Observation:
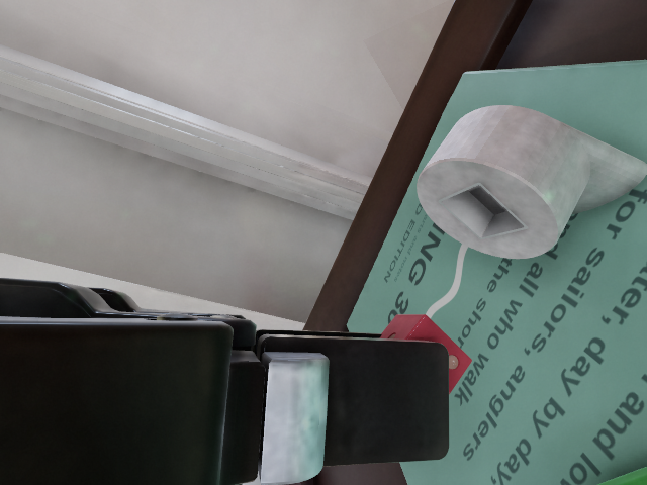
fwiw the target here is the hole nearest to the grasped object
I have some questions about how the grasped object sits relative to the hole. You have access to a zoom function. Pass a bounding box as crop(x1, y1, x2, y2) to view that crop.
crop(330, 120, 630, 420)
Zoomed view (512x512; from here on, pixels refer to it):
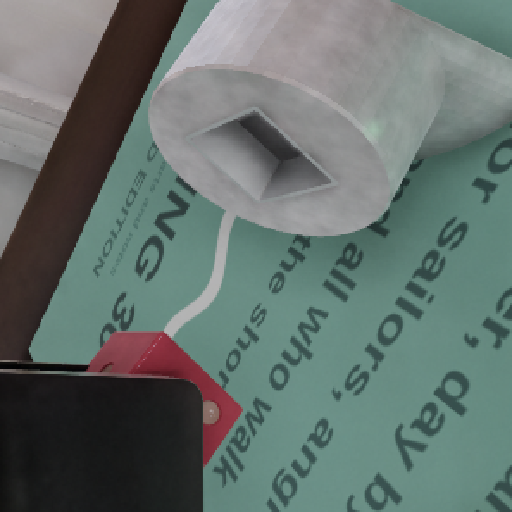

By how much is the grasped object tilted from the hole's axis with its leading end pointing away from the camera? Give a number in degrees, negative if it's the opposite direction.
1

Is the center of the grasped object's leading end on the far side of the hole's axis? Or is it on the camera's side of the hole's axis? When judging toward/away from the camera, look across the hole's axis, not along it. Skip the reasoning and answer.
Far side

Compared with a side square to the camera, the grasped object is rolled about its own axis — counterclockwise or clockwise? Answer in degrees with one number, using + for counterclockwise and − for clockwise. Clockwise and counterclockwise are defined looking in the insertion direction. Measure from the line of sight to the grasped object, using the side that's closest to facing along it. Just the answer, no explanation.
-24

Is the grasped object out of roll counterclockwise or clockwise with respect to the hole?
Counterclockwise
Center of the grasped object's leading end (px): (175, 366)
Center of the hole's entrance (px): (256, 159)
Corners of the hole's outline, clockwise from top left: (189, 139), (255, 110), (333, 182), (257, 201)
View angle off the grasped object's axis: 73°
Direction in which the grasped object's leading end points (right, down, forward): [0.65, -0.70, 0.30]
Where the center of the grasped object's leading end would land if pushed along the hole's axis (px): (284, 180)
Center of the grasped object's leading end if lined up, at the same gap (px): (143, 342)
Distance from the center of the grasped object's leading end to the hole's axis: 0.005 m
